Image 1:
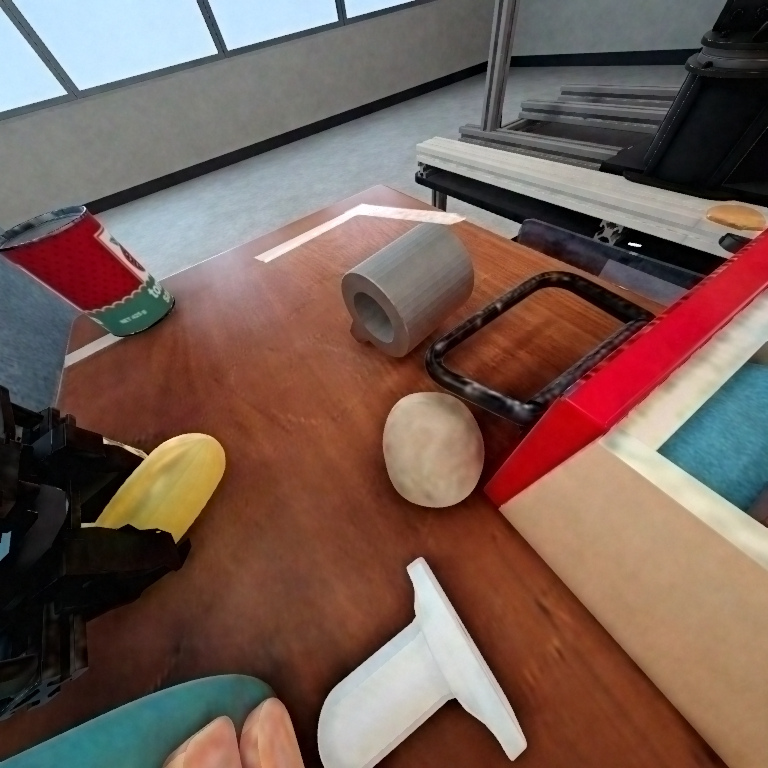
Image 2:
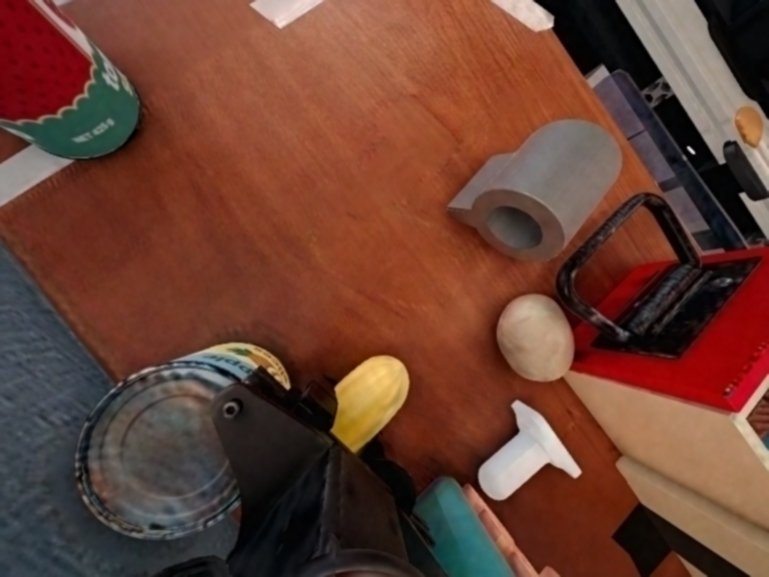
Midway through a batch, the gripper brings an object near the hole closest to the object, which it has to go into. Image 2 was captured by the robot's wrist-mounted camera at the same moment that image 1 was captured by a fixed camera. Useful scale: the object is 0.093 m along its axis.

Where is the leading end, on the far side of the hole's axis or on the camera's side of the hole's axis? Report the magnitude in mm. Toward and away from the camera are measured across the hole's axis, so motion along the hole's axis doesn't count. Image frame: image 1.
Camera's side, 1 mm

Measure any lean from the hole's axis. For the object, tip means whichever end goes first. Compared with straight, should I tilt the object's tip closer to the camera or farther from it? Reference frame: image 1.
Farther from the camera.

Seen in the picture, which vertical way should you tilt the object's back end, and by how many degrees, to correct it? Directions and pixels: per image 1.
Up, 15°

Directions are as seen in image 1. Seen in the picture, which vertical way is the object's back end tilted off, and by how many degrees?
Down, 15°
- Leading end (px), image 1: (208, 438)
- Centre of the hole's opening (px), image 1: (373, 318)
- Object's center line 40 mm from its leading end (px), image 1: (154, 511)
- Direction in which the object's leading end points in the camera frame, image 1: [0.60, -0.80, -0.02]
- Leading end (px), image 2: (401, 364)
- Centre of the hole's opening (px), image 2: (512, 228)
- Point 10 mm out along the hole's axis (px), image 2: (502, 241)
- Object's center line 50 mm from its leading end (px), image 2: (337, 425)
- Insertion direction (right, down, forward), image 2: [0.66, -0.74, 0.16]
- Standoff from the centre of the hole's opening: 97 mm
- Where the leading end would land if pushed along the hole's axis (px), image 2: (514, 226)
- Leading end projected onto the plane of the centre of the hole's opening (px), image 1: (371, 314)
